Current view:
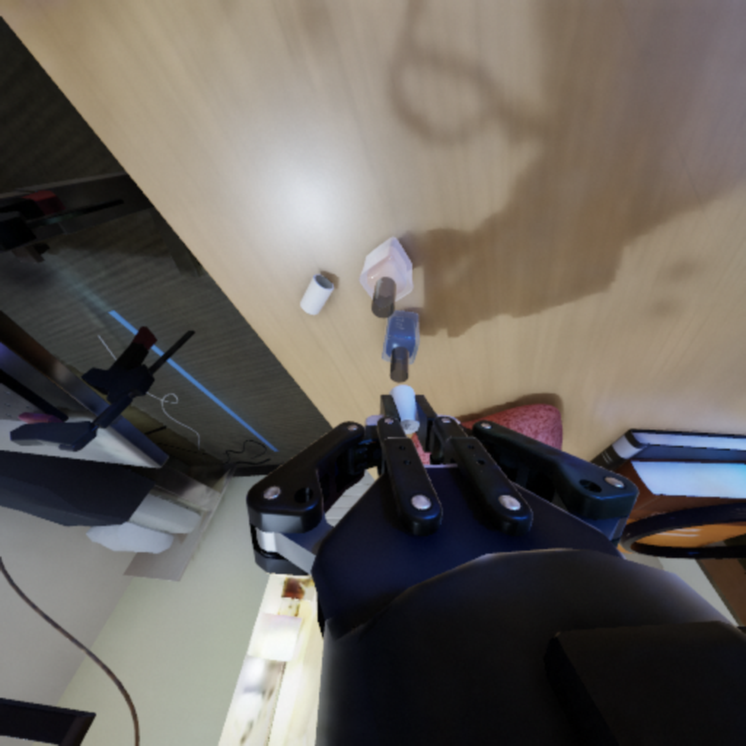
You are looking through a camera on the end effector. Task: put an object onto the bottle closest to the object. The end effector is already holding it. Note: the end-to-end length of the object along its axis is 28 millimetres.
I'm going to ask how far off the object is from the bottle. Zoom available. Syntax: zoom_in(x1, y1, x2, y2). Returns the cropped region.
zoom_in(330, 330, 480, 480)
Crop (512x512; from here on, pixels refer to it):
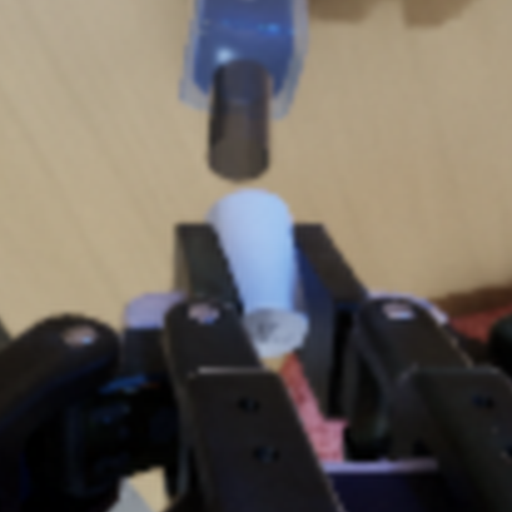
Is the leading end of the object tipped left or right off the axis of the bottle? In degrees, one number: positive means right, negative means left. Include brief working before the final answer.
Leading end at x=246, y=218
20 mm back along its center line: x=259, y=300
If it were straight, that would be at x=245, y=300
The difference has a component of 14.9 px right
At about 5.4 px/mm, that's 14.9 / 5.4 = 2.8 mm
Its back end leans asin(2.8 / 20) = 8° that way, so its leading end points left
Answer: -8
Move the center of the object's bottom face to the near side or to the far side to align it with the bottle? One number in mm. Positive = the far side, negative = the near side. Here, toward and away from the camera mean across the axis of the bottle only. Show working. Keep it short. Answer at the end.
Leading end at x=246, y=218, bottle at x=238, y=160
Gap along the axis ≈ 8.4 mm
Pushed straight on, it lands at x=247, y=188
Its miss has a component of 27.5 px to the far side
Scale that way ≈ 3.33 px/mm
Offset = 27.5 / 3.33 = 8.3 mm
Answer: -8.3
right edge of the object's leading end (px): x=289, y=216
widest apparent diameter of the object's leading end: 85 px
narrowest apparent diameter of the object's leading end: 55 px
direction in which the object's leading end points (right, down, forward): [-0.04, -0.70, 0.71]
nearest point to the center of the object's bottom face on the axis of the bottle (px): x=237, y=191
